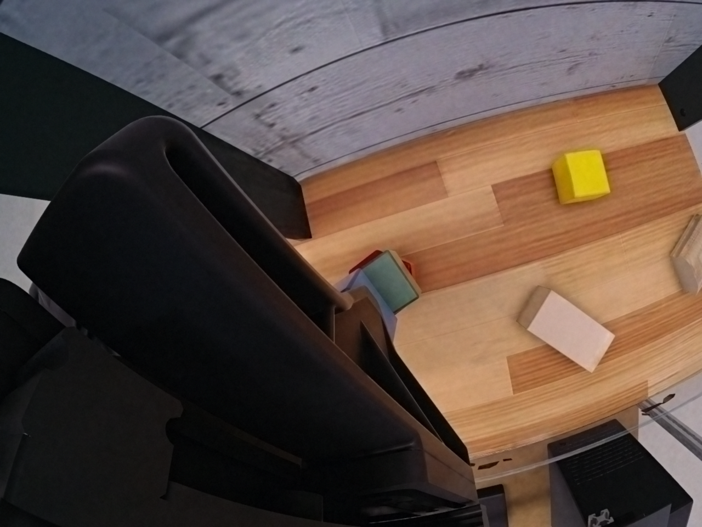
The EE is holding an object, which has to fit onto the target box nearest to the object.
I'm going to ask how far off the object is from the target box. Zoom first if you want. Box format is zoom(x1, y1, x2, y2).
zoom(260, 190, 460, 390)
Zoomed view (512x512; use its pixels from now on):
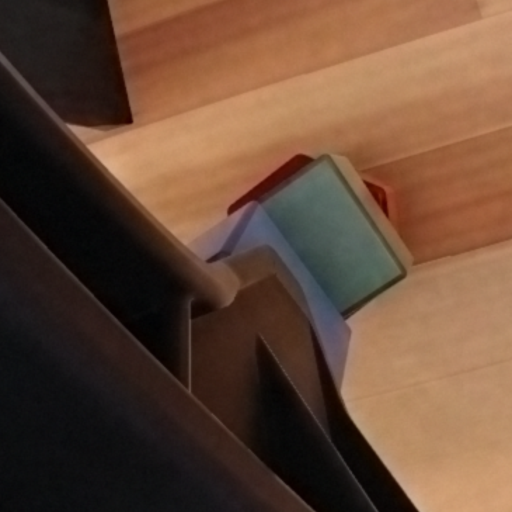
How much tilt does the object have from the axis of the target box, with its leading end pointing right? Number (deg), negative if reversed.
-2.8
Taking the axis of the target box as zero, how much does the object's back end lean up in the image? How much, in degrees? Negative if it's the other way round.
-14.8
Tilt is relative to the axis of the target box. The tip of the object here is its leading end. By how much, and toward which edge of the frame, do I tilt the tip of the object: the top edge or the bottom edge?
14.8° toward the bottom edge
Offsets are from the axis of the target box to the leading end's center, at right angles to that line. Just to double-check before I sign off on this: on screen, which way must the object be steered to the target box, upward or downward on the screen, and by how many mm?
Upward, 8.3 mm
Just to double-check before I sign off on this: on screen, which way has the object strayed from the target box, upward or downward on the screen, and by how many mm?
Downward, 8.3 mm
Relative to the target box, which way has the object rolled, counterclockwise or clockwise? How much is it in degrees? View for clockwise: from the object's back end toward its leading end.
Clockwise, 0.6°
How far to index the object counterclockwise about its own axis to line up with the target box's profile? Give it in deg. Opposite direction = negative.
0.6
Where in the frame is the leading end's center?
(243, 305)
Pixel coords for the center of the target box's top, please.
(305, 254)
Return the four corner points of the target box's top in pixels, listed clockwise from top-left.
(205, 234), (326, 150), (410, 276), (284, 356)
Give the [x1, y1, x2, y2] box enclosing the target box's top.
[205, 150, 410, 356]
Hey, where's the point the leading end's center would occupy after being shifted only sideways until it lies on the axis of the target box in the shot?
(294, 261)
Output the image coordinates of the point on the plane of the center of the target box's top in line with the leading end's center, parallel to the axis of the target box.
(258, 295)
